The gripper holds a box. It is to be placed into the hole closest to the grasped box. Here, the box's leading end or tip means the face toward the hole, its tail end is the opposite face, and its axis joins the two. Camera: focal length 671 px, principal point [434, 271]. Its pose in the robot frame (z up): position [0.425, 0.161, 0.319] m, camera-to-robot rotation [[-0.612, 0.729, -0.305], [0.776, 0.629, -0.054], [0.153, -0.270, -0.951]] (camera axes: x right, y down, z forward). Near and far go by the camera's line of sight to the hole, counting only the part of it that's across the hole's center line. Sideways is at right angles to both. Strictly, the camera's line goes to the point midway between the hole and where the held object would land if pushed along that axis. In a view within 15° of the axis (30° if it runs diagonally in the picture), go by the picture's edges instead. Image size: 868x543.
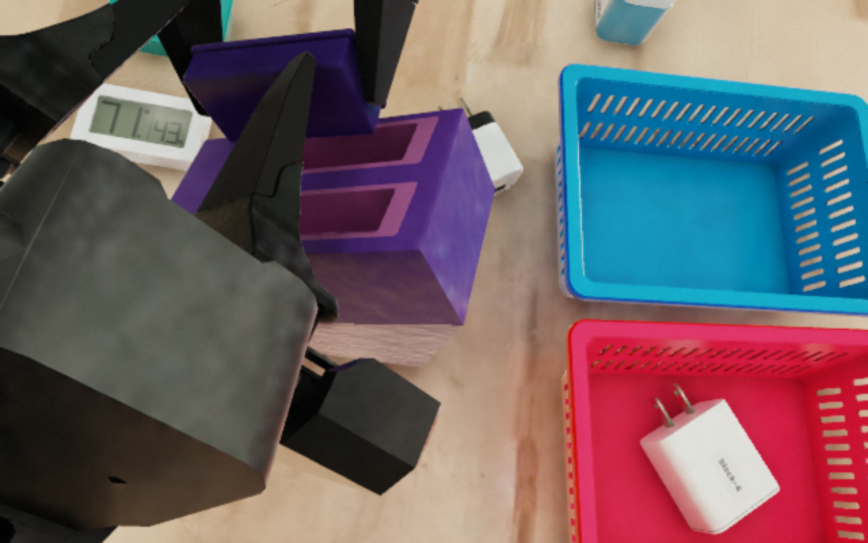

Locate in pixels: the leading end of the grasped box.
[306, 125]

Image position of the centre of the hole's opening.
[335, 149]

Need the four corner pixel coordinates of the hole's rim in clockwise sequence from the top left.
[274, 140], [418, 122], [405, 159], [257, 174]

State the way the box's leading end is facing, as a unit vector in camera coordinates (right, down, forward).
[0.26, 0.50, 0.83]

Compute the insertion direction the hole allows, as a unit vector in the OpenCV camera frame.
[0.34, 0.59, 0.73]

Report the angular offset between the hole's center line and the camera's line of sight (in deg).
55.8

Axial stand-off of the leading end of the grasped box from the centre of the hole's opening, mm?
11 mm

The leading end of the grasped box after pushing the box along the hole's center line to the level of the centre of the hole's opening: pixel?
[320, 147]

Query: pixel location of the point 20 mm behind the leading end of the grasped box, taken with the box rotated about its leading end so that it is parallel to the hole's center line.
[277, 78]

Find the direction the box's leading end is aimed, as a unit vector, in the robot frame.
[-0.05, 0.47, -0.88]

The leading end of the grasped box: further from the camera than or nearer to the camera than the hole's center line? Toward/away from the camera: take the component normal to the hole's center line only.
further

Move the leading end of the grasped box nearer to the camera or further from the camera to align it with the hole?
nearer

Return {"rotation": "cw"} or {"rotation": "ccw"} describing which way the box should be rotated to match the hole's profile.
{"rotation": "cw"}

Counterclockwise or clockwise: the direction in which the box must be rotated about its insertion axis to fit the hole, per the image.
clockwise

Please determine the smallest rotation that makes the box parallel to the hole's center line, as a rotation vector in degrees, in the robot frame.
[8, -2, -2]

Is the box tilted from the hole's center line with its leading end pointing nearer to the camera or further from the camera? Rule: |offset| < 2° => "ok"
further

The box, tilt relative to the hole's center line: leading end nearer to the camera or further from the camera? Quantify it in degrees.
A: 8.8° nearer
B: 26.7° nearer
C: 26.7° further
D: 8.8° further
D

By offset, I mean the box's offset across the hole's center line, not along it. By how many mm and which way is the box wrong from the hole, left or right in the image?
4 mm left
